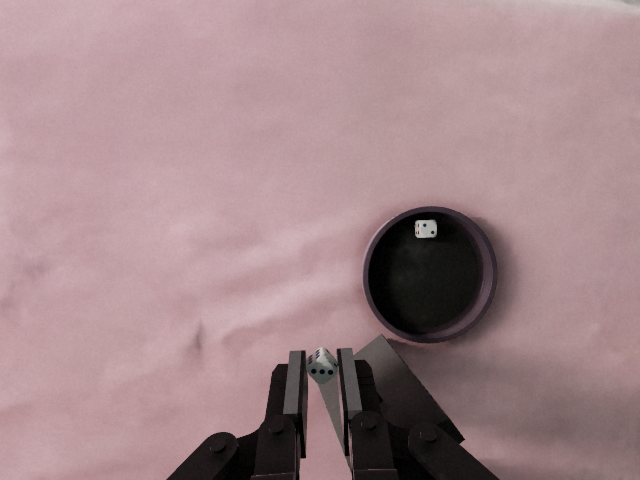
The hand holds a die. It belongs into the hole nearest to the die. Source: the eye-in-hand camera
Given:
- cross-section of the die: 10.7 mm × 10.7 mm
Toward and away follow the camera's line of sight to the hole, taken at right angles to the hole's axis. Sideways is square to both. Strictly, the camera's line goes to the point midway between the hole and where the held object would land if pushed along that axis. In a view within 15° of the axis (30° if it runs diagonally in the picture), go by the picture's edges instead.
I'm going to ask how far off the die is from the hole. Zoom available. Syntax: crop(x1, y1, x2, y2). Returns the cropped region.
crop(270, 330, 420, 480)
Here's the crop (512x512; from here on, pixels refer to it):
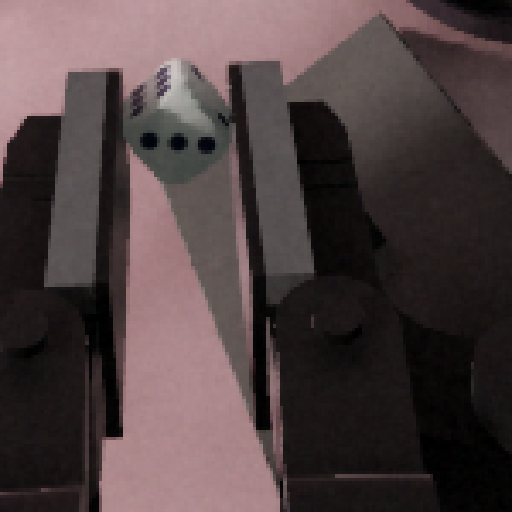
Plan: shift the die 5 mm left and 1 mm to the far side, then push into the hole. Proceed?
Not yet. That move goes the wrong way. Tilt the die's rear end 11.3° to the near side, pivoting on its leading end. Turn it 7.4° counterclockwise, as seen from its rear end. Move the die 5 mm right and 1 mm to the far side. Then slide it straight in.
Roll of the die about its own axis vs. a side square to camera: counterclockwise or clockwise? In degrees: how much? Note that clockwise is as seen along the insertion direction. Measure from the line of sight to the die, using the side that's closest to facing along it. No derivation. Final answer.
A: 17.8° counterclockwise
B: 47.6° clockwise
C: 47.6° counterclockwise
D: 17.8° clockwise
D
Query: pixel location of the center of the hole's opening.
(348, 265)
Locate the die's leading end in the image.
(203, 151)
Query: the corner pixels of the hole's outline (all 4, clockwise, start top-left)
(298, 264), (367, 210), (401, 266), (327, 324)
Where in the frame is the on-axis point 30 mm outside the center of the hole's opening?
(227, 121)
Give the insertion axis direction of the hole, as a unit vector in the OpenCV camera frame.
[0.56, 0.76, 0.34]
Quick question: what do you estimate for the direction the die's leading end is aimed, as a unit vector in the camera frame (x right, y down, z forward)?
[0.63, 0.76, 0.15]
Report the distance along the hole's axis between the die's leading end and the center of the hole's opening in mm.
30 mm
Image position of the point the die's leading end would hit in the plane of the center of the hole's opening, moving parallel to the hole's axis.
(326, 294)
